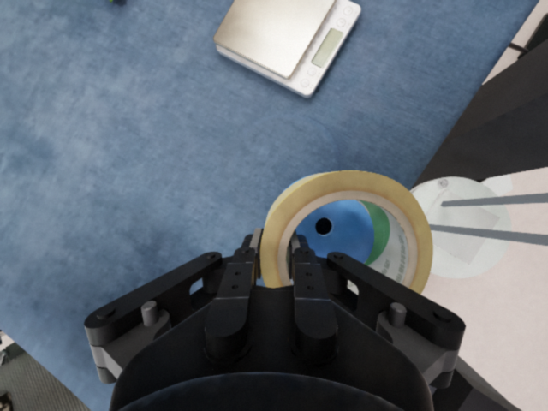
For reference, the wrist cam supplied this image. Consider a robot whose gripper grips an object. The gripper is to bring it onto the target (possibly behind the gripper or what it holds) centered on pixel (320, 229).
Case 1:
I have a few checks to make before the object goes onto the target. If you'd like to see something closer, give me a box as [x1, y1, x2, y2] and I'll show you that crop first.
[180, 150, 390, 360]
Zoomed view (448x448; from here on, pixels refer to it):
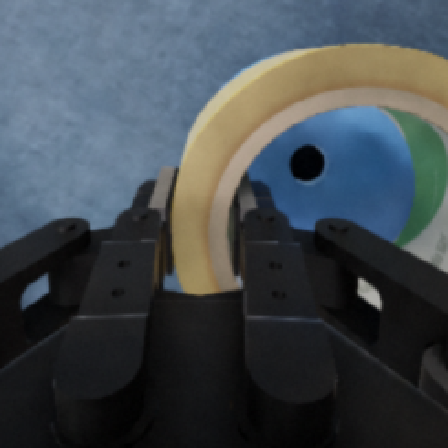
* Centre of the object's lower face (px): [315, 184]
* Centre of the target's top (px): [300, 169]
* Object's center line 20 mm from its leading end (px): [329, 201]
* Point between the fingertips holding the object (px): [203, 199]
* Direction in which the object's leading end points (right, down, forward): [0.02, -0.15, 0.99]
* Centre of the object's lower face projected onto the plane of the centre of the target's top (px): [308, 178]
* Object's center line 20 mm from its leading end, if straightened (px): [323, 190]
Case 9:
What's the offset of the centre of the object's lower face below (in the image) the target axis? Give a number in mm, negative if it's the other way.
3.9
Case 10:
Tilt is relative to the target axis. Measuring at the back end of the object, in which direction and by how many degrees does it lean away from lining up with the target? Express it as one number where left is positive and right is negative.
-6.6°
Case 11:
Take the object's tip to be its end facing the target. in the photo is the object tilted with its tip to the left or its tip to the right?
left
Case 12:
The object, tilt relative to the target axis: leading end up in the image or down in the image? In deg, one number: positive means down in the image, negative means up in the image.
-10.8
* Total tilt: 12.7 degrees
